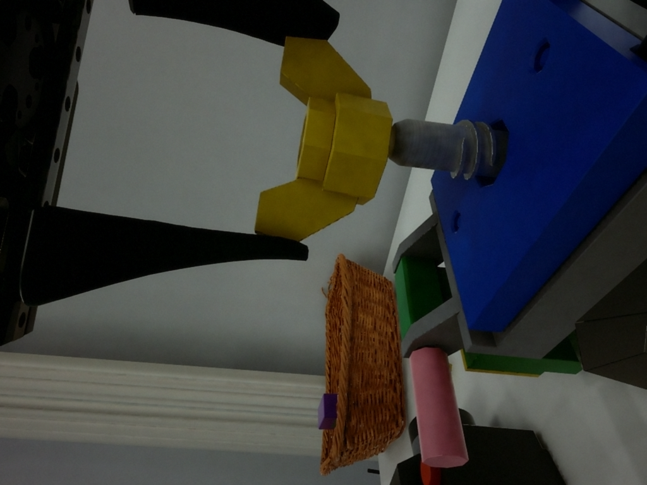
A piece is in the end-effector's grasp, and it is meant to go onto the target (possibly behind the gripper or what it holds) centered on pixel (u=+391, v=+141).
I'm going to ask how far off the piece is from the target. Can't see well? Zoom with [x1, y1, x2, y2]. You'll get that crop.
[220, 10, 440, 230]
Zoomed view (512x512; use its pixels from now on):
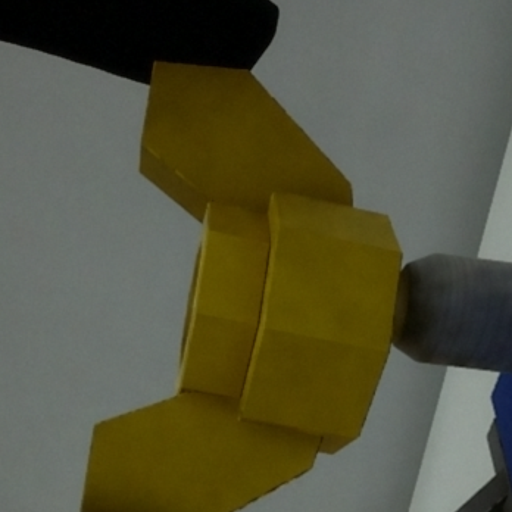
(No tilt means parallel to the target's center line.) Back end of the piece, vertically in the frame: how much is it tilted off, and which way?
4°, up
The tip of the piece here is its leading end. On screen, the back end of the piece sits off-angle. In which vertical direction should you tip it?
Down
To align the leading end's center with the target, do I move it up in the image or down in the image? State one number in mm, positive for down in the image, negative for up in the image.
-6
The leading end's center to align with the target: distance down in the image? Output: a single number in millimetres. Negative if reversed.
-6
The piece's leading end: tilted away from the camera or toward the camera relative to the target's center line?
away
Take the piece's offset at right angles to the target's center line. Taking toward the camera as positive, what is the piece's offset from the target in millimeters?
-3 mm
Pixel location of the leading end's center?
[362, 340]
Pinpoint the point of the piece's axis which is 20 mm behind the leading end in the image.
[236, 315]
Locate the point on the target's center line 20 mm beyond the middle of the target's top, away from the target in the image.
[266, 288]
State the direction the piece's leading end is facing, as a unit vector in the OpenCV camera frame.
[0.98, 0.16, 0.14]
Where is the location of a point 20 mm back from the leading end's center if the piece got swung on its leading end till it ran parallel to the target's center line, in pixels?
[234, 324]
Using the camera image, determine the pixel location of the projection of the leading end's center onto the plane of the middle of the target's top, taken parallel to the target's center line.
[388, 343]
